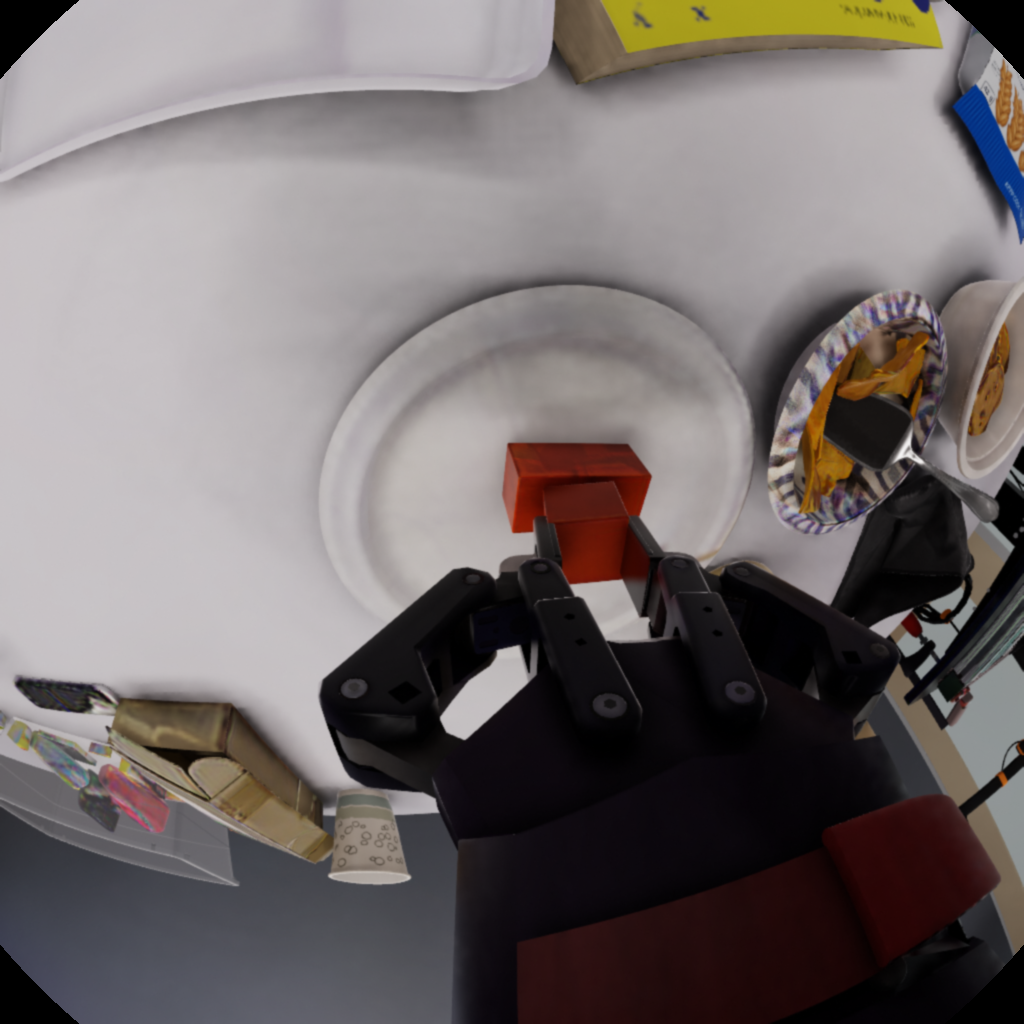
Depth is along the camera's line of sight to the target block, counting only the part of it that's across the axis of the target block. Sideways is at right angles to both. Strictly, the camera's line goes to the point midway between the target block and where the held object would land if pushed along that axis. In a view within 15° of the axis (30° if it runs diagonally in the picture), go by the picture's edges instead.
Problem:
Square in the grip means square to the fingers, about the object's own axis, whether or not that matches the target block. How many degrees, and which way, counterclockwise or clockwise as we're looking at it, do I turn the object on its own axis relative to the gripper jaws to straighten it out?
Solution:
6 degrees clockwise

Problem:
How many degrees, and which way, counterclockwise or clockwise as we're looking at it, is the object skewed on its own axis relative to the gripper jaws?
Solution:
6 degrees counterclockwise

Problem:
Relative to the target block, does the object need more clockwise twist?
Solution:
Yes.

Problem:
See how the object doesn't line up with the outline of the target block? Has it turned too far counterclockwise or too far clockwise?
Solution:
counterclockwise

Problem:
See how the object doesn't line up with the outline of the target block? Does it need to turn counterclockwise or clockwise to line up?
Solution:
clockwise

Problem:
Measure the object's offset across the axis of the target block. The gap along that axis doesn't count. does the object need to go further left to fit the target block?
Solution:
no

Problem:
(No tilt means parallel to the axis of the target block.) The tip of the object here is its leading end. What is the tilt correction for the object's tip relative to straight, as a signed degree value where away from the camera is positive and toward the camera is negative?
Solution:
-11°

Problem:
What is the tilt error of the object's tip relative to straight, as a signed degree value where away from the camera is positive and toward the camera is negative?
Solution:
+11°

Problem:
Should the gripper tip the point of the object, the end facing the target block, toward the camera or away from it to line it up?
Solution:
Toward the camera

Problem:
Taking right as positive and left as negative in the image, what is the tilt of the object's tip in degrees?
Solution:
6°

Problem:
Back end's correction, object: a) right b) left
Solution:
a
